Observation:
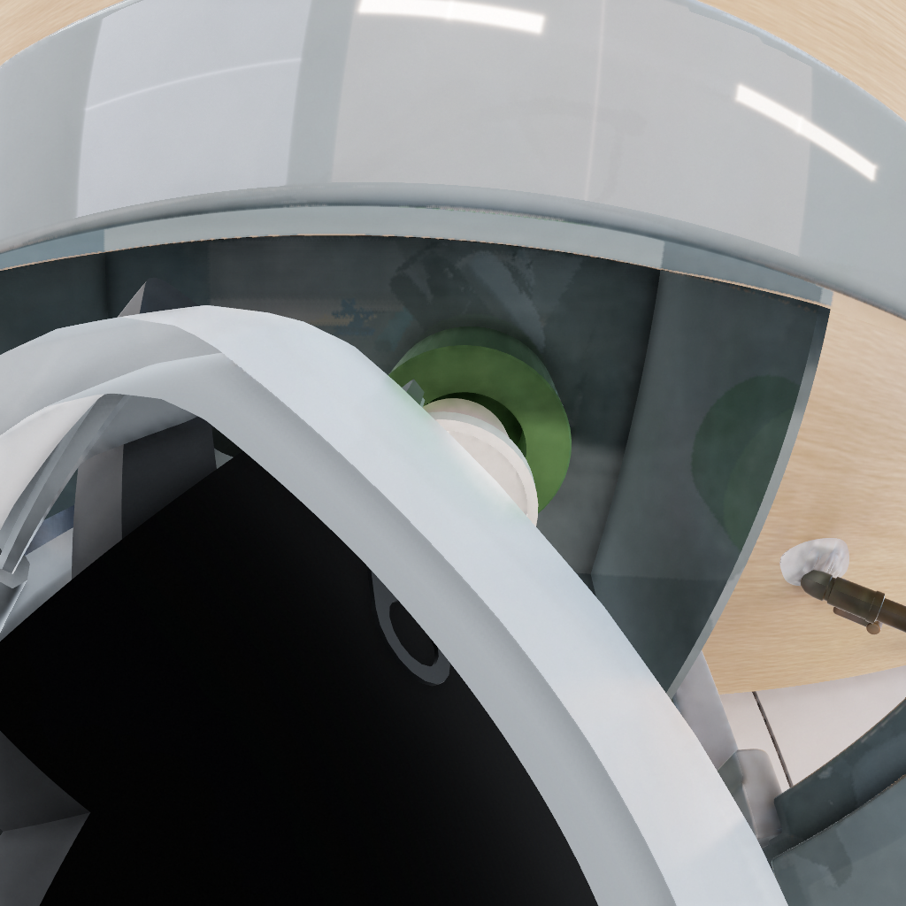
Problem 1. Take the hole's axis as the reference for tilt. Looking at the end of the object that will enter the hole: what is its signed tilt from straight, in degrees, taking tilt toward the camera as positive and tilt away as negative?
-5°

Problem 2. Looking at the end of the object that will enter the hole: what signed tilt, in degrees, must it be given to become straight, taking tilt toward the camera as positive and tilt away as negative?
5°

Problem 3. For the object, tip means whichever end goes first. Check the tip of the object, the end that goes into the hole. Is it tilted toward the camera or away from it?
Away from it

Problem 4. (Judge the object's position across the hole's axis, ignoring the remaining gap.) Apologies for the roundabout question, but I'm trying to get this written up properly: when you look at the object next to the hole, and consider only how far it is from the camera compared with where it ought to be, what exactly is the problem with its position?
It's too close to the camera

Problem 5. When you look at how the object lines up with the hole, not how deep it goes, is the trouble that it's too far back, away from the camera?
No

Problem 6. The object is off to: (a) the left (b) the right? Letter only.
a
